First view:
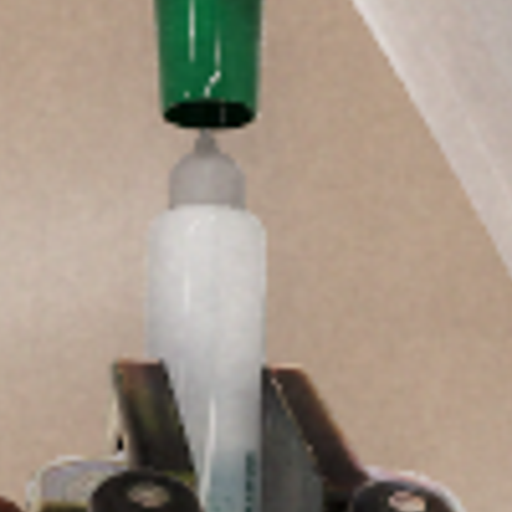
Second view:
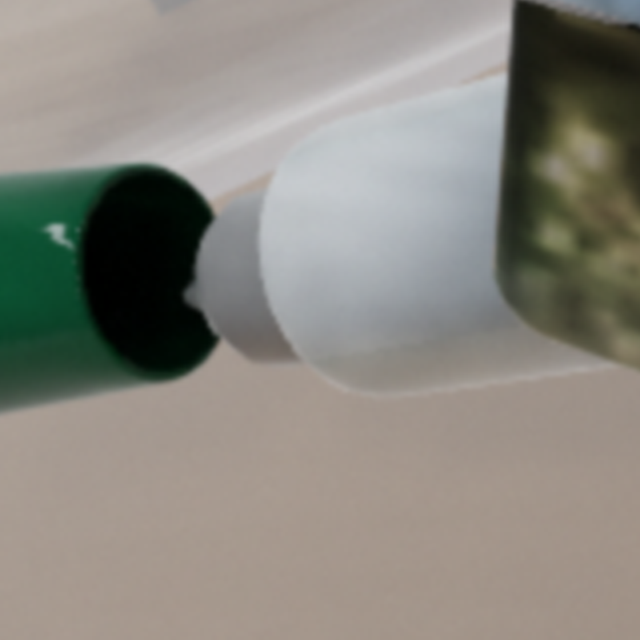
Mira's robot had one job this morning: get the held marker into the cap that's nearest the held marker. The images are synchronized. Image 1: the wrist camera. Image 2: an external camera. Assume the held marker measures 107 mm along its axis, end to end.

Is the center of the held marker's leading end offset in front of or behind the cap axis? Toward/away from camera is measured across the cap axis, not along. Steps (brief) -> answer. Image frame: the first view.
The first view: leading end at (206, 128), cap at (209, 115)
The second view: leading end at (189, 296), cap at (158, 272)
Let g be the gap along the axis, d the offset away from the first view's camera, and s the offset to the right in the first view
s ≈ -0.5 mm
In the first view it looks 2.0 mm out along the axis: 0.94 g + 0.34 d = 2.0
In the second view it looks 1.9 mm across the axis (down is positive): 0.7 d - 0.71 s = 1.9
Solving: g = 1.3 mm, d = 2.2 mm
=> Behind
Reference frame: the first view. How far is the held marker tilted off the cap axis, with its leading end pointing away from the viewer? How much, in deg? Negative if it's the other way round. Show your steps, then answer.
If it were straight, the held marker would be seen about 71° from end-on
It's seen about 67° from end-on
Its rear end leans 71 - 67 = 4° toward the viewer, so its leading end points away from the viewer
=> +4
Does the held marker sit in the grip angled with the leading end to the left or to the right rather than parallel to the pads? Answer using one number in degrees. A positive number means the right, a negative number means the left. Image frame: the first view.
0
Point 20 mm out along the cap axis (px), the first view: (208, 244)
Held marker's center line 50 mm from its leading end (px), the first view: (202, 457)
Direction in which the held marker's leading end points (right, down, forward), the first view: [0.06, -0.97, 0.25]
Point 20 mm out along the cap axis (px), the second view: (385, 241)
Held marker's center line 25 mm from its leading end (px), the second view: (468, 238)
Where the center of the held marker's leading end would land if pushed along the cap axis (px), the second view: (175, 298)
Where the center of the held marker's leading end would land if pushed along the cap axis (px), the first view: (206, 120)
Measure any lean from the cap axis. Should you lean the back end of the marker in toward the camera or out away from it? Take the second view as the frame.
away
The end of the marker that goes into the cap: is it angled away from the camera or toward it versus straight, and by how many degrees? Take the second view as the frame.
Away from the camera, 3°
